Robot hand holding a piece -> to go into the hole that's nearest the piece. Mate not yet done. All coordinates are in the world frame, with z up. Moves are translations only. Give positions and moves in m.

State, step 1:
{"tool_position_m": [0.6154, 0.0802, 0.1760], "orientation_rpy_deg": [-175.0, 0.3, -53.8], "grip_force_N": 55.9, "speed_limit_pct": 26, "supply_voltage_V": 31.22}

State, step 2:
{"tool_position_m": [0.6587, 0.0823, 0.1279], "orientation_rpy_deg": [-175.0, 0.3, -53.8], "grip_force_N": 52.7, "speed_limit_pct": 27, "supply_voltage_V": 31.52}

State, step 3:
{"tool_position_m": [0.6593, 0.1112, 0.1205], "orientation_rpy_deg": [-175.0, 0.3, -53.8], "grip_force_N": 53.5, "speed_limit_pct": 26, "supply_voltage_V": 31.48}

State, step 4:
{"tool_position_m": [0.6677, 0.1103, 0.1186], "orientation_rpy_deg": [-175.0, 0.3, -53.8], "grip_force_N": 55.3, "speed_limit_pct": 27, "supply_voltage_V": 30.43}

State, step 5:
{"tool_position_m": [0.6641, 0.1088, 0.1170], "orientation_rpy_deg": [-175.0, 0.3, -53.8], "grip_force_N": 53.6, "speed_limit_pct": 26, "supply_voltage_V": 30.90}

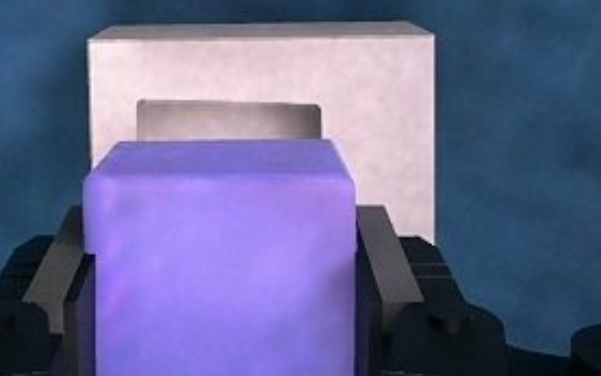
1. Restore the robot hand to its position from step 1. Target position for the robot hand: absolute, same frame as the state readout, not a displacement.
[0.6154, 0.0802, 0.1760]
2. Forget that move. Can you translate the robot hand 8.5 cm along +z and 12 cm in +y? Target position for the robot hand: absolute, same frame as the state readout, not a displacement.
[0.6641, 0.2288, 0.2020]
